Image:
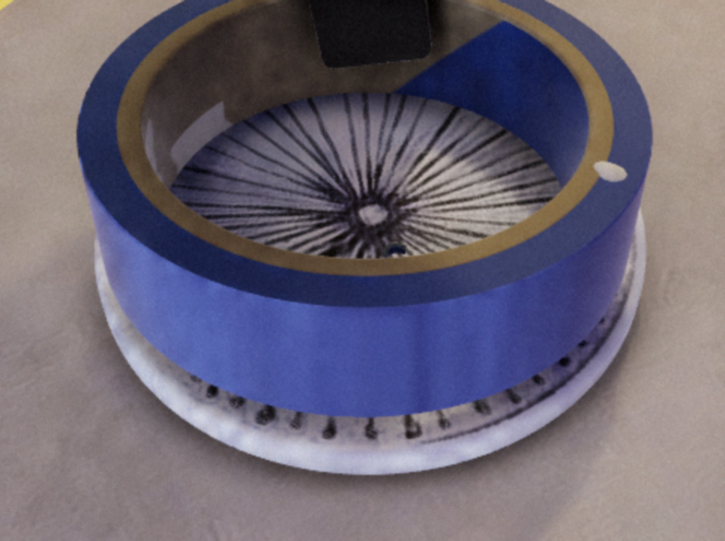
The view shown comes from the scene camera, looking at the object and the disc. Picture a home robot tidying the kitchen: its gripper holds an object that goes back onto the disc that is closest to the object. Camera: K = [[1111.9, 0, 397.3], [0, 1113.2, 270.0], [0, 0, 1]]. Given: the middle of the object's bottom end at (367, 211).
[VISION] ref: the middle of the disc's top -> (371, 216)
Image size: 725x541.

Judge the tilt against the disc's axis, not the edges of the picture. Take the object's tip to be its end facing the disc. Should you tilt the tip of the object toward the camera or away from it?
away
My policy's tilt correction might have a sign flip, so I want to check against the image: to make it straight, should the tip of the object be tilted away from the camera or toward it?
The tip should be tilted away from the camera.
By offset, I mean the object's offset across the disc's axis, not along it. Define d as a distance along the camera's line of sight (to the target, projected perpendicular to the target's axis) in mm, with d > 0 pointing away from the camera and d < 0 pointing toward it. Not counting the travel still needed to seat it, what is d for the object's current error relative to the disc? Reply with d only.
-4.7
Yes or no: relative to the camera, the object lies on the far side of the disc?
No
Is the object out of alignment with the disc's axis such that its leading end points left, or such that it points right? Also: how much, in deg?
1° left
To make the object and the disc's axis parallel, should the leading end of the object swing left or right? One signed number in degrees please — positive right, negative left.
1
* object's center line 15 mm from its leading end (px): (366, 146)
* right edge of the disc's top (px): (644, 212)
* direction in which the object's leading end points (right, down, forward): [-0.01, 0.71, 0.70]
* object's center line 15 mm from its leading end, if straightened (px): (365, 152)
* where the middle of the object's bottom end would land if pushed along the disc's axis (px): (367, 235)
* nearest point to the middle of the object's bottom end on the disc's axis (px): (371, 192)
